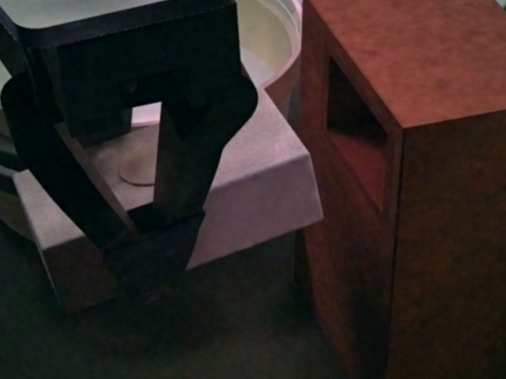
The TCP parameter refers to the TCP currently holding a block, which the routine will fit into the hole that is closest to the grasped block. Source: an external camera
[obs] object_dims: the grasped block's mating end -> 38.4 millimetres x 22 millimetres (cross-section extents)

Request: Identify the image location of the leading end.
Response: [293, 151]
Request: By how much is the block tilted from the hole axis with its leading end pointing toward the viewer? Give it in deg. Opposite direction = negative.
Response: 6.2
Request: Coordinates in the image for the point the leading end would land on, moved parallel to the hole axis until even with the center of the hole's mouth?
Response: [353, 140]
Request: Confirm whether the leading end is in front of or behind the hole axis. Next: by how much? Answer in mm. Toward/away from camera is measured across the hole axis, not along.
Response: behind, 3.1 mm
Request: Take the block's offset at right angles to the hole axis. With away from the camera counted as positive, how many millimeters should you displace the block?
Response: -3.1 mm
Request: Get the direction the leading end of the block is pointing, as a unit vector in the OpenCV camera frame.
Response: [0.93, -0.34, 0.13]
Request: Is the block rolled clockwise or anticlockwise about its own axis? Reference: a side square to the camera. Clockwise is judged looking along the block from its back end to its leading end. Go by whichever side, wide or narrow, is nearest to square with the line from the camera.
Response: clockwise
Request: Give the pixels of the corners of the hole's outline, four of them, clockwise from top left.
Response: [329, 53], [387, 134], [382, 213], [326, 129]
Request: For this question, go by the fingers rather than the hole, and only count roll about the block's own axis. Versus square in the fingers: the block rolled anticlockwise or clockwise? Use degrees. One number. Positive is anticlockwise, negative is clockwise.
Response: 7.0
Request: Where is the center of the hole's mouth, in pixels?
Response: [355, 131]
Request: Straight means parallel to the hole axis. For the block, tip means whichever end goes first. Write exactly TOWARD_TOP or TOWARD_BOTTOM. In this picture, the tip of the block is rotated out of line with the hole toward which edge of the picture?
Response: TOWARD_TOP
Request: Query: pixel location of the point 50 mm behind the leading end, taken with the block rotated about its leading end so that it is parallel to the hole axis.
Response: [110, 185]
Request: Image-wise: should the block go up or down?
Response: Up
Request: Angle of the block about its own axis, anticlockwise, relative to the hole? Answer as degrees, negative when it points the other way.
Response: 4.1
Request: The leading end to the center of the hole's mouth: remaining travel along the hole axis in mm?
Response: 17.1 mm
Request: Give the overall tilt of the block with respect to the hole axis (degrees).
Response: 11.1°
